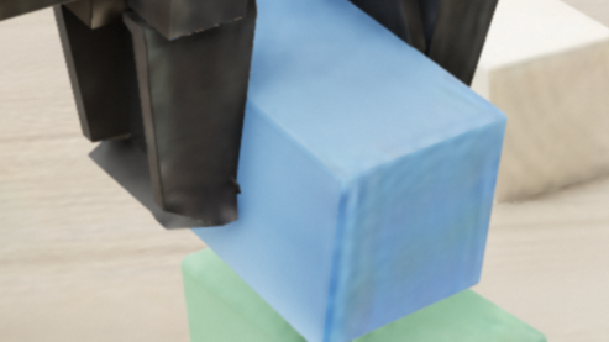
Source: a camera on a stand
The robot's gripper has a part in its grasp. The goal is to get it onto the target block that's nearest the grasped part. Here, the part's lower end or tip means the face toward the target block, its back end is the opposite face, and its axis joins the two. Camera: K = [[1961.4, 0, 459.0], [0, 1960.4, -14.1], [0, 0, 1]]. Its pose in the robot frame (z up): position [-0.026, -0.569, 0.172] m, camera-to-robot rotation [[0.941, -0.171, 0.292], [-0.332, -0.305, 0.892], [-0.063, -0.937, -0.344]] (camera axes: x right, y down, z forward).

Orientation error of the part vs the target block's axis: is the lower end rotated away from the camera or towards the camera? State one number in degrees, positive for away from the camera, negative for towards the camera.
+11
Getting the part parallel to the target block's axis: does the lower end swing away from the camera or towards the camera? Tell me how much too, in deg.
11° towards
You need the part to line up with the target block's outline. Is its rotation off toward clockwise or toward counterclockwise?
It's off toward counterclockwise.
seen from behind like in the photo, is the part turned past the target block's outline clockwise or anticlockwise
anticlockwise
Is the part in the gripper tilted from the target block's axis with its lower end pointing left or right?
left
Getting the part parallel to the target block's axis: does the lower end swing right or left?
right
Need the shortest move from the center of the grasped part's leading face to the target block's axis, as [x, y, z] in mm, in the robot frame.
[10.0, -0.2, 0.0]
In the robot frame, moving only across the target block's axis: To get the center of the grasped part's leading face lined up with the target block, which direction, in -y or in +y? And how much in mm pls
0 mm
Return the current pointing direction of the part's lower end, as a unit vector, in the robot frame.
[-0.12, 0.23, -0.97]
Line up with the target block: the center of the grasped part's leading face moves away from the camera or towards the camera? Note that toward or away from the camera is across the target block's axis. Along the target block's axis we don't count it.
away
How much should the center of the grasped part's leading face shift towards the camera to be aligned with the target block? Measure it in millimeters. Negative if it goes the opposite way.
-2
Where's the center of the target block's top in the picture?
[353, 292]
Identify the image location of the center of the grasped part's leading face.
[277, 206]
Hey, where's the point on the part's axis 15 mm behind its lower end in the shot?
[286, 121]
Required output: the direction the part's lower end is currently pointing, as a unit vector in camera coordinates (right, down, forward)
[-0.13, 0.86, 0.50]
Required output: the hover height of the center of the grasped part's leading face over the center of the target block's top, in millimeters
16
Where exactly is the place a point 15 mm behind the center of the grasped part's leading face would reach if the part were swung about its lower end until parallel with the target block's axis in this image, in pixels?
[267, 111]
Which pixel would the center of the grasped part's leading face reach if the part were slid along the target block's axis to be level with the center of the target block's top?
[288, 307]
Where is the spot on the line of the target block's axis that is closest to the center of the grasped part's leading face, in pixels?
[344, 193]
